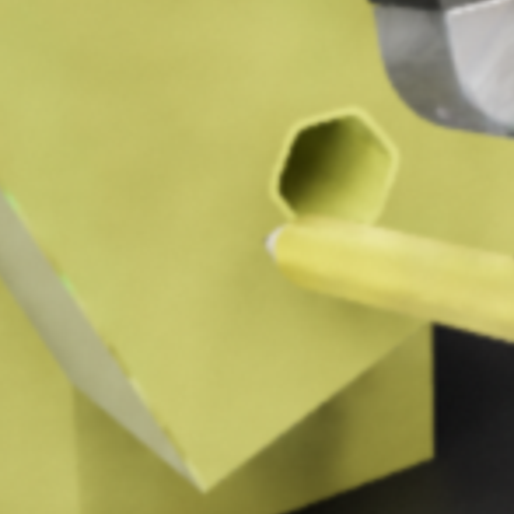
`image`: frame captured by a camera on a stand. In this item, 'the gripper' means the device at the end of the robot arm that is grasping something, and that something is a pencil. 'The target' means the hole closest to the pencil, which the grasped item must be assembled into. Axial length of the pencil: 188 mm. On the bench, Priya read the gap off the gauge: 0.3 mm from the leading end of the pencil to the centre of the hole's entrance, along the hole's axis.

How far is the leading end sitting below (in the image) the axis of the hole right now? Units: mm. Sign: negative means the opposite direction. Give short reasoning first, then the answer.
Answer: Leading end at [265, 240], hole at [334, 173]
Gap along the axis ≈ 0.3 mm
Pushed straight in, it lands at [264, 239]
Its miss has a component of 57.5 px down in the image
Scale that way ≈ 9.67 px/mm
Offset = 57.5 / 9.67 = 5.9 mm
So: +5.9
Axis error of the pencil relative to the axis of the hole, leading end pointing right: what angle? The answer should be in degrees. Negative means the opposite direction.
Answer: +2
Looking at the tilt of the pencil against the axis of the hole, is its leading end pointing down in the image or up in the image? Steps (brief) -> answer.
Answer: Leading end at [265, 240]
50 mm back along its center line: [448, 283]
If it were straight, that would be at [467, 382]
The difference has a component of 97.8 px up in the image
At about 10.46 px/mm, that's 97.8 / 10.46 = 9.3 mm
Its rear end leans asin(9.3 / 50) = 11° that way, so its leading end points down in the image
So: down
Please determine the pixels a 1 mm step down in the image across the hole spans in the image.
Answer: 9.7
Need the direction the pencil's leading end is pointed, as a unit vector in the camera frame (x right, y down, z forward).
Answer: [-0.38, -0.12, 0.92]
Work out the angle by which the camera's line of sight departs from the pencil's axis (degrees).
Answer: 20°
